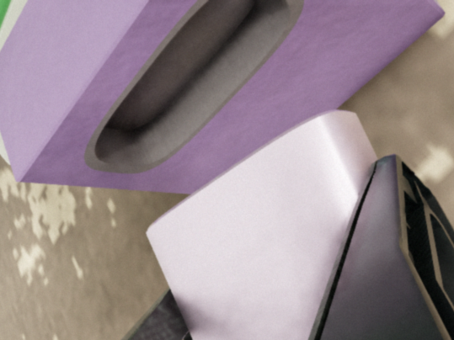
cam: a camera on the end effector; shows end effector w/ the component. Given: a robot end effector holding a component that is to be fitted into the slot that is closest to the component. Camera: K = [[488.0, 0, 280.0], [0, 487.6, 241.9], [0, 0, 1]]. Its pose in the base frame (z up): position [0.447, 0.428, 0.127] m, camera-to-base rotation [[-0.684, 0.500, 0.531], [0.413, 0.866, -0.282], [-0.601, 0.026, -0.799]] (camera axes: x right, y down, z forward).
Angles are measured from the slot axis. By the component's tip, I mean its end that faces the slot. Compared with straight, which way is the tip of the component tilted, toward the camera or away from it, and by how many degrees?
Toward the camera, 12°

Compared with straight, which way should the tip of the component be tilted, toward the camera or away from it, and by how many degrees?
Away from the camera, 12°

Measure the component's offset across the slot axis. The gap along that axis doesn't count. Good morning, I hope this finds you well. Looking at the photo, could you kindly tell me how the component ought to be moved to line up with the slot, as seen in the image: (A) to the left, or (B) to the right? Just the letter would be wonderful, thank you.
A

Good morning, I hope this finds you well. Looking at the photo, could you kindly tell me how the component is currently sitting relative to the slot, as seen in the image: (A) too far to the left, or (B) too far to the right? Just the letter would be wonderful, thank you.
B

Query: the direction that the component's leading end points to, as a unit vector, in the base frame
[-0.13, -0.98, 0.17]

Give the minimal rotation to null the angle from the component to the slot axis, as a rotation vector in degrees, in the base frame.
[10, 0, 7]

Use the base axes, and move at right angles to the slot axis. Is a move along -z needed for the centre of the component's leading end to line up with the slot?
No
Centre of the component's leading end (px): (238, 173)
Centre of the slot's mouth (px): (186, 90)
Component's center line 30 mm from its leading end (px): (299, 305)
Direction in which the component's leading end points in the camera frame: [-0.42, -0.91, 0.07]
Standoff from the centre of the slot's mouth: 24 mm
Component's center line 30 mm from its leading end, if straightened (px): (300, 303)
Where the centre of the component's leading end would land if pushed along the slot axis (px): (196, 84)
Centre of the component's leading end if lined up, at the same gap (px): (227, 179)
